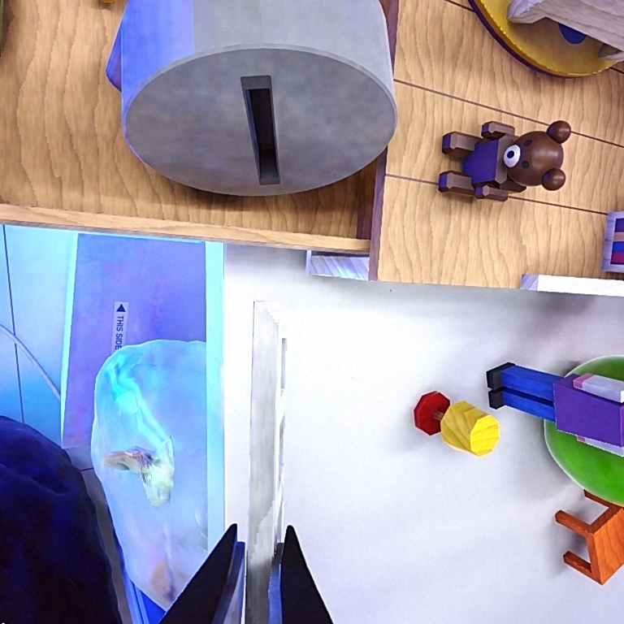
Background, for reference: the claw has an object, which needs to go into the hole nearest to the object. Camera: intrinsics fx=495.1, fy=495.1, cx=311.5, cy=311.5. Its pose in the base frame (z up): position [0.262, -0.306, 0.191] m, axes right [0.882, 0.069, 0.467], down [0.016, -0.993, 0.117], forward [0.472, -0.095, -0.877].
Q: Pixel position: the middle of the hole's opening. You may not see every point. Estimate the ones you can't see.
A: (264, 140)
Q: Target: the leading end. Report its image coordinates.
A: (273, 310)
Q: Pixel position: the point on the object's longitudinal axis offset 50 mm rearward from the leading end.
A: (268, 529)
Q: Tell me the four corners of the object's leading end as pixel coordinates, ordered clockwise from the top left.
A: (253, 300), (279, 300), (287, 317), (270, 317)
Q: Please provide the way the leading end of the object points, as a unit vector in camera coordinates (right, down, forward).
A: [0.02, -1.00, 0.08]
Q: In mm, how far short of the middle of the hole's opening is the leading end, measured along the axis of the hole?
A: 50.0 mm
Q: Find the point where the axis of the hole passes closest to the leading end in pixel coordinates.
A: (276, 318)
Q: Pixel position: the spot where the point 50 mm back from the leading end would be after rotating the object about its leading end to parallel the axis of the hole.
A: (289, 535)
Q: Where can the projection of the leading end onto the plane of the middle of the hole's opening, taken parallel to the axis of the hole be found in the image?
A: (260, 118)
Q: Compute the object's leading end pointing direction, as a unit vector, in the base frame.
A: [0.04, 0.98, -0.18]
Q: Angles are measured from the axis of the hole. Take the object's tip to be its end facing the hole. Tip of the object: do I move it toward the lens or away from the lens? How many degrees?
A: Away from the lens, 6°
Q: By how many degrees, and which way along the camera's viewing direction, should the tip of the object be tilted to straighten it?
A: 6° away from the camera
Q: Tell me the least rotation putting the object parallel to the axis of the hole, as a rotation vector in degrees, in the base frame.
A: [-8, 1, 2]
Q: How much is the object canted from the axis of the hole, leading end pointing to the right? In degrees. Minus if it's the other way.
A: 5
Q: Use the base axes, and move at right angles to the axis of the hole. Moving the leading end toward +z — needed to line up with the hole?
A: no
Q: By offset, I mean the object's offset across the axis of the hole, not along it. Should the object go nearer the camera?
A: No
